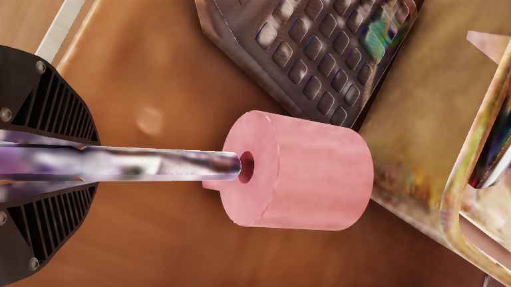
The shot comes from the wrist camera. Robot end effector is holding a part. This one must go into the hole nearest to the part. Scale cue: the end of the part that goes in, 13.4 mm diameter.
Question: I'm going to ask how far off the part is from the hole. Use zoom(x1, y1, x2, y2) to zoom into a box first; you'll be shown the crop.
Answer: zoom(150, 107, 330, 287)
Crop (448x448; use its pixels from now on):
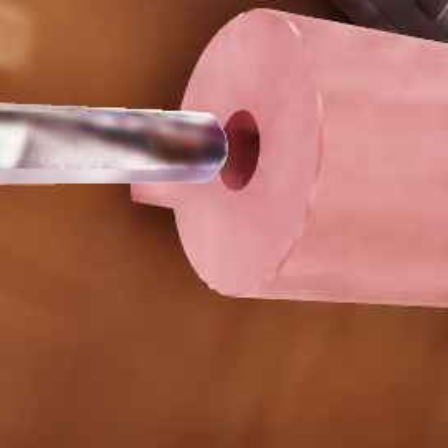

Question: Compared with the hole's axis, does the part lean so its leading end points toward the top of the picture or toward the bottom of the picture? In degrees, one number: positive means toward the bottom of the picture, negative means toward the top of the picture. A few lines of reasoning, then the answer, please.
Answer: Leading end at (216, 147)
30 mm back along its center line: (67, 144)
If it were straight, that would be at (67, 129)
The difference has a component of 15.3 px toward the bottom of the picture
At about 5.75 px/mm, that's 15.3 / 5.75 = 2.7 mm
Its tail end leans asin(2.7 / 30) = 5° that way, so its leading end points toward the top of the picture
Answer: -5

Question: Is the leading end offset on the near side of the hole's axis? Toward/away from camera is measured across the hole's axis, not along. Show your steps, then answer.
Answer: Leading end at (216, 147), hole at (238, 150)
Gap along the axis ≈ 6.9 mm
Pushed straight in, it lands at (248, 151)
Its miss has a component of 10.2 px to the near side
Scale that way ≈ 2.65 px/mm
Offset = 10.2 / 2.65 = 3.8 mm
Answer: Yes

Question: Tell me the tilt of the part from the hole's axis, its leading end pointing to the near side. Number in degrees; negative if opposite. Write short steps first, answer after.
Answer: If it were straight, the part would be seen about 61° from end-on
It's seen about 60° from end-on
Its tail end leans 61 - 60 = 1° to the near side, so its leading end points to the far side
Answer: -1

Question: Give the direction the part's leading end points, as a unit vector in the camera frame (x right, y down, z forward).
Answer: [0.84, 0.04, 0.53]

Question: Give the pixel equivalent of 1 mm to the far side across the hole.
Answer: 2.6
